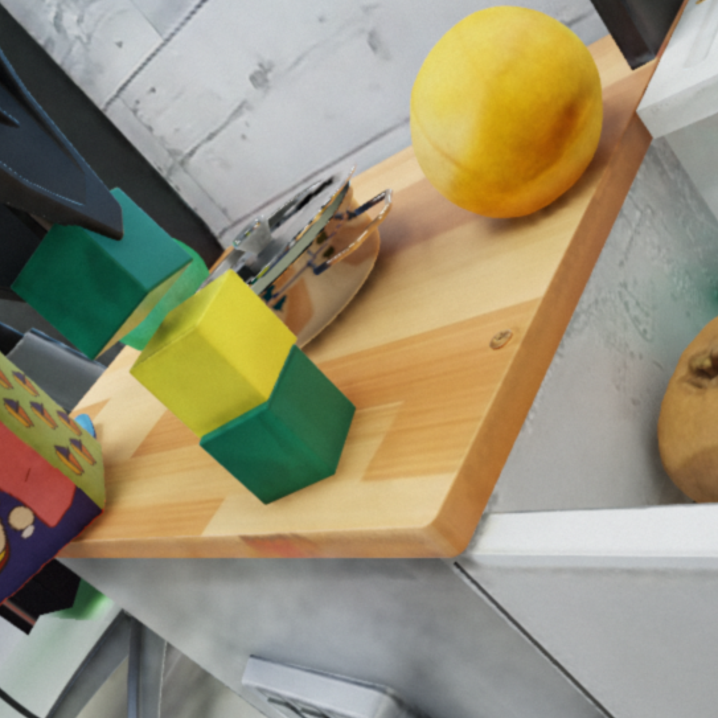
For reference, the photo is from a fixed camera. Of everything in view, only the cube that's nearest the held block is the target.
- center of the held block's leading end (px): x=144, y=309
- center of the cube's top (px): x=179, y=318
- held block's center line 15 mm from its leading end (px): x=103, y=271
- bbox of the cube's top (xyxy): [126, 265, 231, 373]
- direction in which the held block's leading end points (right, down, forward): [0.72, 0.68, 0.12]
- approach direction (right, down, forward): [0.65, 0.66, 0.37]
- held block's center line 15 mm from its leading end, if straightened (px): x=103, y=270
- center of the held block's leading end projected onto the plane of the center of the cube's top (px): x=167, y=331

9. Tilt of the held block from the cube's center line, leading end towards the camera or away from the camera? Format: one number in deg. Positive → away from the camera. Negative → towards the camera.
-15

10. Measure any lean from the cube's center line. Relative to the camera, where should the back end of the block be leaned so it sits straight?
Toward the camera

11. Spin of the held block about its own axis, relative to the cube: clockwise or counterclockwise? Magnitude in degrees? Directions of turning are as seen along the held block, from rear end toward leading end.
9 deg counterclockwise

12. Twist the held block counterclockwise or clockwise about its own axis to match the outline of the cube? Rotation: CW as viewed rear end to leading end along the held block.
clockwise

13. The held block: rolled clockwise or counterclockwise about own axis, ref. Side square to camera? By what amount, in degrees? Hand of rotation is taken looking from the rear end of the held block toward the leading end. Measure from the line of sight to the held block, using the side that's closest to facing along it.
35 deg clockwise
